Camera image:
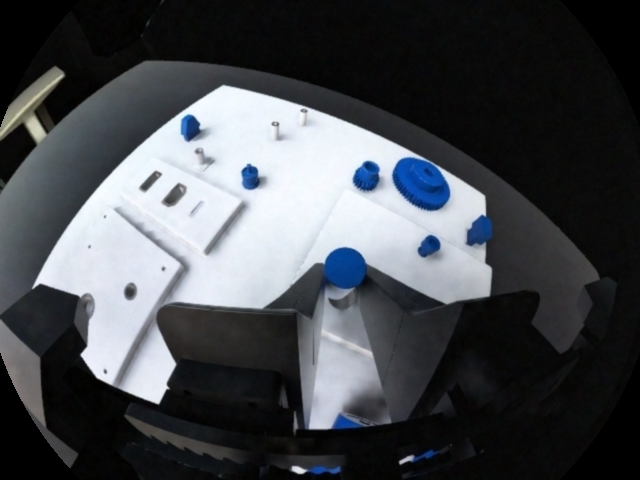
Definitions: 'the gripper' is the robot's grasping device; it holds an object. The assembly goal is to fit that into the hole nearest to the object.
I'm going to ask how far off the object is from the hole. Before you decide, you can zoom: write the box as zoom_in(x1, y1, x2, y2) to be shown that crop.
zoom_in(290, 210, 390, 310)
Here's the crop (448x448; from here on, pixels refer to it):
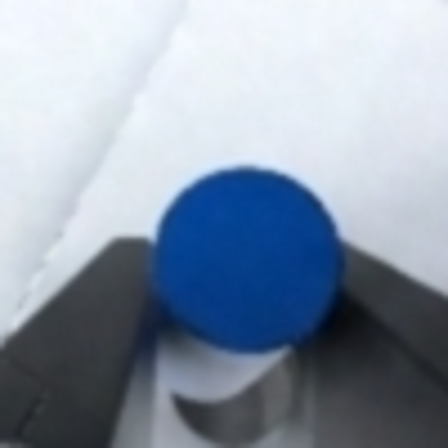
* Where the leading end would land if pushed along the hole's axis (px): (190, 360)
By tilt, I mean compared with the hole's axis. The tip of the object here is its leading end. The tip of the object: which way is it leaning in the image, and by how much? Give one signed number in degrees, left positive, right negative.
-8°
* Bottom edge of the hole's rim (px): (233, 446)
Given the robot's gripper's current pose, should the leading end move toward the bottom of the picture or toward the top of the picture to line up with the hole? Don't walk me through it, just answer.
Down
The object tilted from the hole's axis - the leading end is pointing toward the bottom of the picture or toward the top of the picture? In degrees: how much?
Up, 9°
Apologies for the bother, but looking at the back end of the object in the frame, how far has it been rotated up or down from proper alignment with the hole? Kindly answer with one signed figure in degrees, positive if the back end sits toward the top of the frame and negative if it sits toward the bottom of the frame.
-9°
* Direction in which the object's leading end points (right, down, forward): [-0.01, 0.33, 0.94]
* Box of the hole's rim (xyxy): [171, 328, 290, 445]
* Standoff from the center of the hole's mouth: 10 mm
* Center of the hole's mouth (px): (231, 386)
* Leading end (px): (205, 339)
